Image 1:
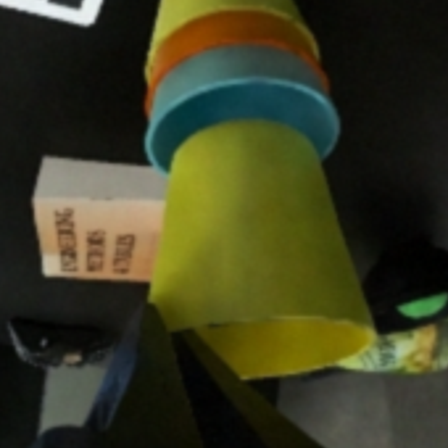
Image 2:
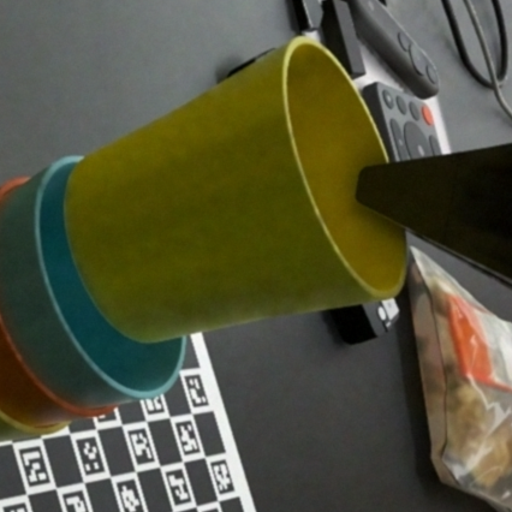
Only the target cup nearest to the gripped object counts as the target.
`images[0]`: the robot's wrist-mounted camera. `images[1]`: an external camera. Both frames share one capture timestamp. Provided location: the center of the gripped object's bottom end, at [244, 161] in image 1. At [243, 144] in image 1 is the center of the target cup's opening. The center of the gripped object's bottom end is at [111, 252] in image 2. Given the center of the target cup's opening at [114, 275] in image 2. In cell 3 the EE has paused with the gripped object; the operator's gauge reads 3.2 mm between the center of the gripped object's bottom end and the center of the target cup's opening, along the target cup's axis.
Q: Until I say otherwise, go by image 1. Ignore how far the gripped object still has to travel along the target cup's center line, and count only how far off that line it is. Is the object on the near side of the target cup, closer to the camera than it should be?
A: No
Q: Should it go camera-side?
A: Yes.
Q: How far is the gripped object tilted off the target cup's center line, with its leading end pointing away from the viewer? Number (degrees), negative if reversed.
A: 3
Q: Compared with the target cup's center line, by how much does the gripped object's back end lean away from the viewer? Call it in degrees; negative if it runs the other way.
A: -3
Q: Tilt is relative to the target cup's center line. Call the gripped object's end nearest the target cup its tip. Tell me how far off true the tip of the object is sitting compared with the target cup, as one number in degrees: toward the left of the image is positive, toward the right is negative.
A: -2°
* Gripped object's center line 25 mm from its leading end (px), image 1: [248, 214]
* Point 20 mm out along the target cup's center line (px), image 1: [249, 188]
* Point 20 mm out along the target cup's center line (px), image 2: [168, 254]
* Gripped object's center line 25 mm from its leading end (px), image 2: [182, 227]
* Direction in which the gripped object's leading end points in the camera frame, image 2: [-0.85, 0.29, 0.44]
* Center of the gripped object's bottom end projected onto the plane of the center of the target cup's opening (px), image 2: [103, 256]
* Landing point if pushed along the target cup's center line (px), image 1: [243, 154]
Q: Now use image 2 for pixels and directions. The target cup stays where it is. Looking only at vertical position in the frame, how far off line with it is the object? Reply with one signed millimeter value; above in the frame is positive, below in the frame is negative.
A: +6.8 mm
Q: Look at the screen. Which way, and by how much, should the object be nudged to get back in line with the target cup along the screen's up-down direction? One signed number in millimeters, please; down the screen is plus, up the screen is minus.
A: +6.8 mm
